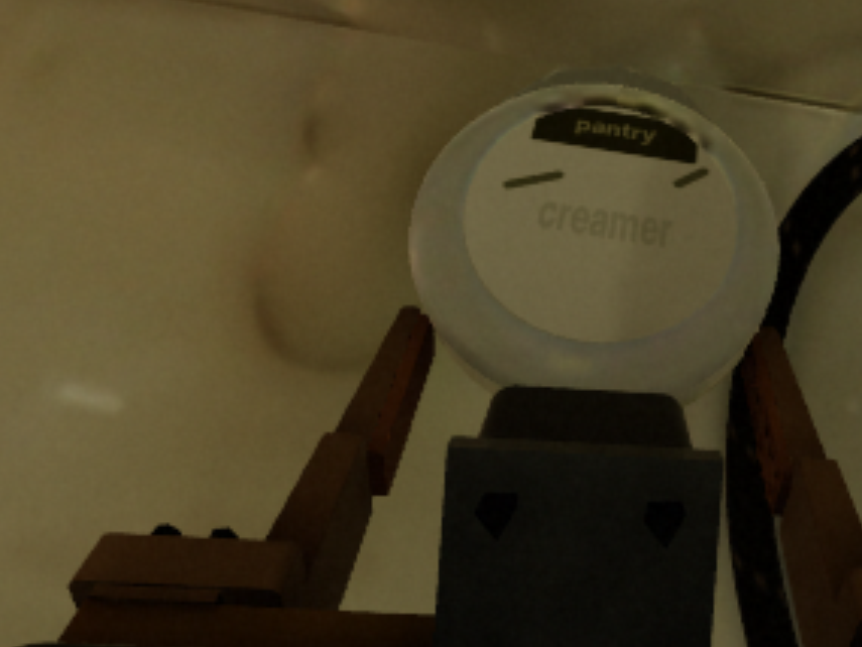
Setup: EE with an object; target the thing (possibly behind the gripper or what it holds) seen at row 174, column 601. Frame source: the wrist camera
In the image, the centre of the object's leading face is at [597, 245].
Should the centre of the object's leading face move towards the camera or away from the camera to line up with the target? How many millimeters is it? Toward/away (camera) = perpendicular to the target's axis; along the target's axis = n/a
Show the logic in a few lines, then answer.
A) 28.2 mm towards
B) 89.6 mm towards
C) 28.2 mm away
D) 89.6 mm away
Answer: Lower end at [597, 245], target at [601, 174]
Gap along the axis ≈ 18.6 mm
Pushed straight on, it lands at [595, 266]
Its miss has a component of 91.8 px towards the camera
Scale that way ≈ 3.25 px/mm
Offset = 91.8 / 3.25 = 28.2 mm
So: C

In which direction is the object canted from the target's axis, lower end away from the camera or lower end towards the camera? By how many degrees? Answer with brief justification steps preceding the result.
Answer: If it were straight, the object would be seen about 18° from end-on
It's seen about 29° from end-on
Its tail end leans 29 - 18 = 11° away from the camera, so its lower end points towards the camera
So: towards, 11 degrees
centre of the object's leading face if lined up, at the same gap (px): [604, 147]
